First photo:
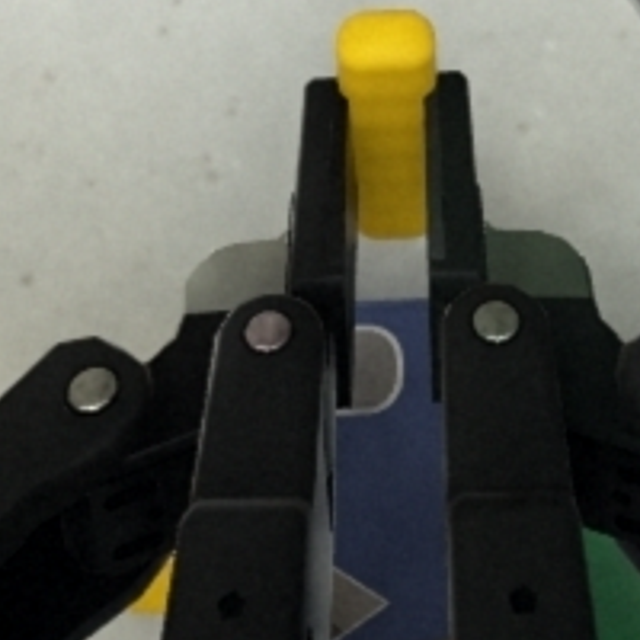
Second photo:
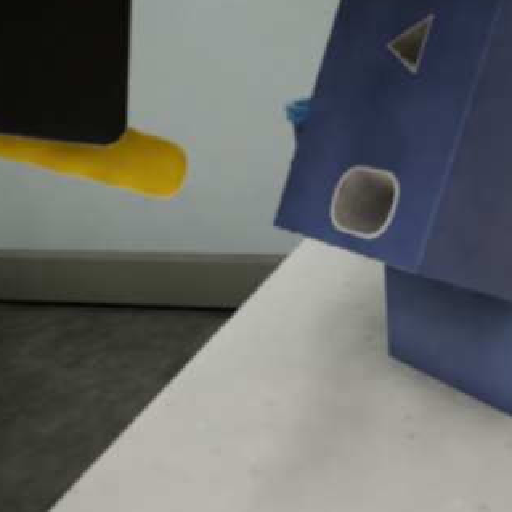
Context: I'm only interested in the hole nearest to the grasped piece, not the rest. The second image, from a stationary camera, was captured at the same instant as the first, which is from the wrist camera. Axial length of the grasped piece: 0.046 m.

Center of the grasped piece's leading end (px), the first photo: (395, 220)
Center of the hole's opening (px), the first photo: (346, 369)
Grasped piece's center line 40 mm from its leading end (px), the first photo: (387, 53)
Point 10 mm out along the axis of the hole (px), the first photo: (343, 340)
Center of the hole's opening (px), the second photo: (362, 201)
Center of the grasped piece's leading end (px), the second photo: (176, 173)
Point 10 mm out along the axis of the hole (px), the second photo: (327, 187)
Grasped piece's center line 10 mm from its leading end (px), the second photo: (116, 155)
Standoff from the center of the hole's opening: 34.8 mm
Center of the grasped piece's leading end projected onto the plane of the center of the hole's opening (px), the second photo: (326, 223)
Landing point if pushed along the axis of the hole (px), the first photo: (400, 328)
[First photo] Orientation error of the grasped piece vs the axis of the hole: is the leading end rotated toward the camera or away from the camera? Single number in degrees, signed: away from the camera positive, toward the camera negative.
-2
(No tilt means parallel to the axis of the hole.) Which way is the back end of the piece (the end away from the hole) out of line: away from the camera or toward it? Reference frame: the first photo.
Away from the camera
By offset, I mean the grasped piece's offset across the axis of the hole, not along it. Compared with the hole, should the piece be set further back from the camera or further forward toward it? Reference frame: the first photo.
Further forward
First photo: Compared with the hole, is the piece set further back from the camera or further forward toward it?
Further back
